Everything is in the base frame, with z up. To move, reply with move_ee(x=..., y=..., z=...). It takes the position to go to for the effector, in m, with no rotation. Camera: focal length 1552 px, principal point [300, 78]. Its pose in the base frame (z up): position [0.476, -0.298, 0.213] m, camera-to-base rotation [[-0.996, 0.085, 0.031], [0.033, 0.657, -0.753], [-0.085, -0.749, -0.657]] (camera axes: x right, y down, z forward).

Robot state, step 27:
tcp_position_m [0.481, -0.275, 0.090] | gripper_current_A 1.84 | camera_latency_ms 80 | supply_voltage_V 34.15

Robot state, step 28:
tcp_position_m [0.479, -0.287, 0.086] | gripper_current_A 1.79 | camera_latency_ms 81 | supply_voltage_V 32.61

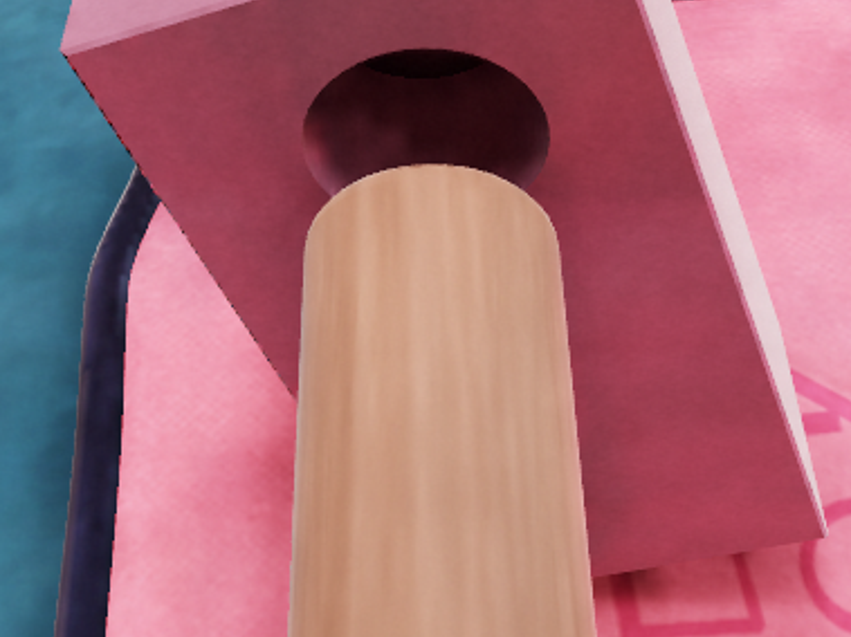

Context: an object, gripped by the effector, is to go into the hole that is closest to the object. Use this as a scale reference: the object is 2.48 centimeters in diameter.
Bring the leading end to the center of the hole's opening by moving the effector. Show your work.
Now at [0.479, -0.287, 0.086]
Move by [-0.001, -0.012, 0.001]
x: 0.479 - 0.001 = 0.478
y: -0.287 - 0.012 = -0.299
z: 0.086 + 0.001 = 0.087
So: move_ee(x=0.478, y=-0.299, z=0.087)
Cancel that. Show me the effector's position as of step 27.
[0.481, -0.275, 0.090]
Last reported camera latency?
81 ms
